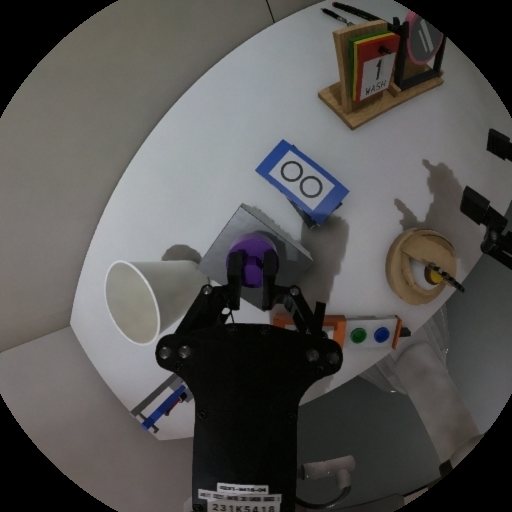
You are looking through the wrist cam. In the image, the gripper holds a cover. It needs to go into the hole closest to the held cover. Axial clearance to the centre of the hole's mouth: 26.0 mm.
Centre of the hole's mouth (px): [252, 270]
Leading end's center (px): [253, 255]
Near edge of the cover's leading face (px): [254, 232]
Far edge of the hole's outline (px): [250, 288]
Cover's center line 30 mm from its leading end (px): [251, 272]
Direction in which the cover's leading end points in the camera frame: [0.01, -0.38, 0.93]
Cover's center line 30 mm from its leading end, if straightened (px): [251, 273]
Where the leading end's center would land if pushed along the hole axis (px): [253, 244]
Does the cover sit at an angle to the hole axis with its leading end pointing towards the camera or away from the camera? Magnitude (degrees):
Away, 1 degree
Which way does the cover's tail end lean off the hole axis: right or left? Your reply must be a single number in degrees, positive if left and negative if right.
0
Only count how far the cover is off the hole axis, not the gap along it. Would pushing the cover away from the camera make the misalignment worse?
No
